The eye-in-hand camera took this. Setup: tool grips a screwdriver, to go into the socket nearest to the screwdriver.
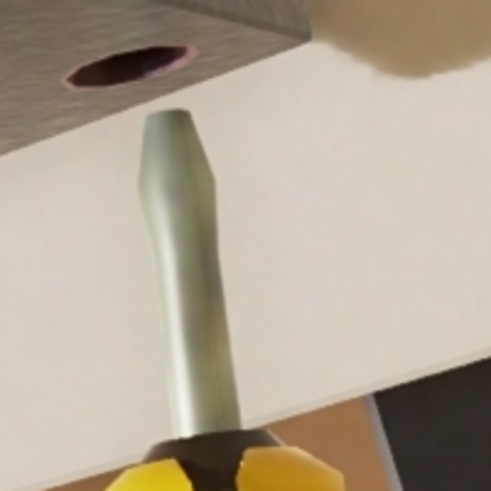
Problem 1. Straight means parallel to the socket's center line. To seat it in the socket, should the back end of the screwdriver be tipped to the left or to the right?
right
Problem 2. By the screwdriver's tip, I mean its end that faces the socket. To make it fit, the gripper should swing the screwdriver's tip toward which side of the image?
Left
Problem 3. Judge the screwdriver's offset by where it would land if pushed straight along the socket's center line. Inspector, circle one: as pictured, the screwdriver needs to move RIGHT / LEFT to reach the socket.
Left
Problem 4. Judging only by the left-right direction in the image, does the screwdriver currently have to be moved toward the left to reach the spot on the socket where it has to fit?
Yes
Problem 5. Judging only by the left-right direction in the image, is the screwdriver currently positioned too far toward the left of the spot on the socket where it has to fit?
No
